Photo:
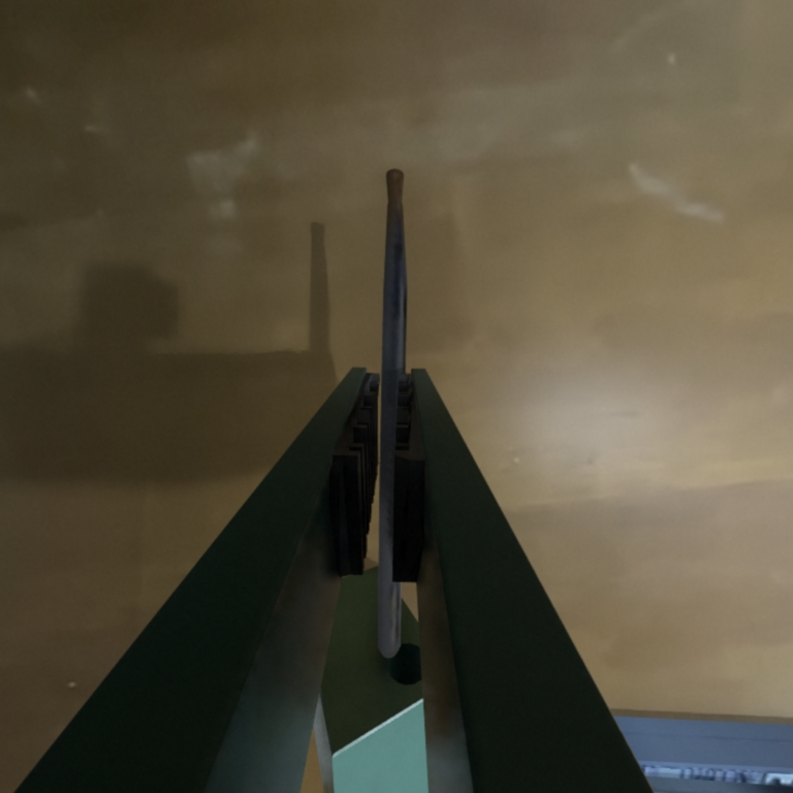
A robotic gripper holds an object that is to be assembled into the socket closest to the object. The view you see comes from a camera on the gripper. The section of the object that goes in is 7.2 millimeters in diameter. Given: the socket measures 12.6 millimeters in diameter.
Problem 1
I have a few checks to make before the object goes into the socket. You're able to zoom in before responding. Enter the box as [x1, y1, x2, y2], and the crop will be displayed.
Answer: [310, 520, 500, 710]
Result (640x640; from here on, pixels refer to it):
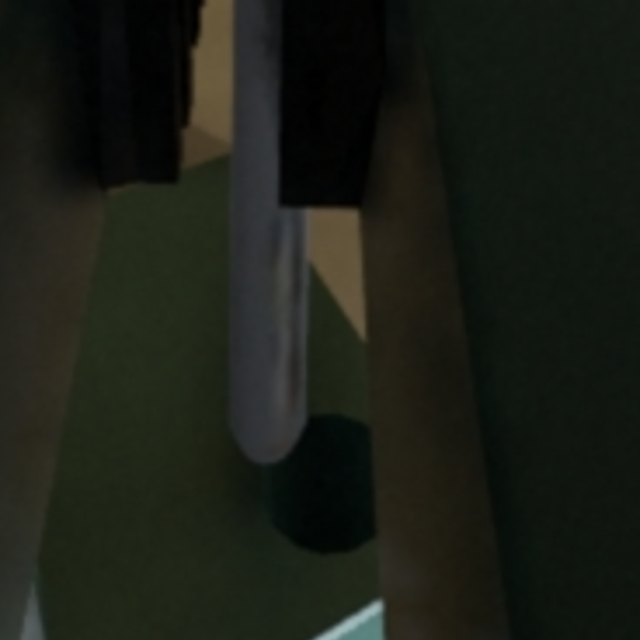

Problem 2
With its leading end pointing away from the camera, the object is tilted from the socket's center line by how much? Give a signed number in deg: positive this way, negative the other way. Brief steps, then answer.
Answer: If it were straight, the object would be seen about 44° from end-on
It's seen about 44° from end-on
Its back end leans 44 - 44 = 0°
So: 0

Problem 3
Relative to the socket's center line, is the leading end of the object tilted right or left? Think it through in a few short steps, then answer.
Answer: Leading end at (266, 437)
30 mm back along its center line: (270, 132)
If it were straight, that would be at (251, 131)
The difference has a component of 18.6 px right
At about 10.94 px/mm, that's 18.6 / 10.94 = 1.7 mm
Its back end leans asin(1.7 / 30) = 3° that way, so its leading end points left
So: left

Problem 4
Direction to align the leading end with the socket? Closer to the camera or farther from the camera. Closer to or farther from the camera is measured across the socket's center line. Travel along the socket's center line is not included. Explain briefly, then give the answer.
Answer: Leading end at (266, 437), socket at (329, 479)
Gap along the axis ≈ 1.8 mm
Pushed straight in, it lands at (267, 454)
Its miss has a component of 29.2 px farther from the camera
Scale that way ≈ 10.76 px/mm
Offset = 29.2 / 10.76 = 2.7 mm
So: closer

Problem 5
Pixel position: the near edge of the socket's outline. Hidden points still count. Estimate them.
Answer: (335, 555)

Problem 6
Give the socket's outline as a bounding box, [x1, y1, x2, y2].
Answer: [260, 414, 398, 554]

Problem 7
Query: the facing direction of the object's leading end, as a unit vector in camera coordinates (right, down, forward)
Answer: [-0.01, 1.00, 0.07]
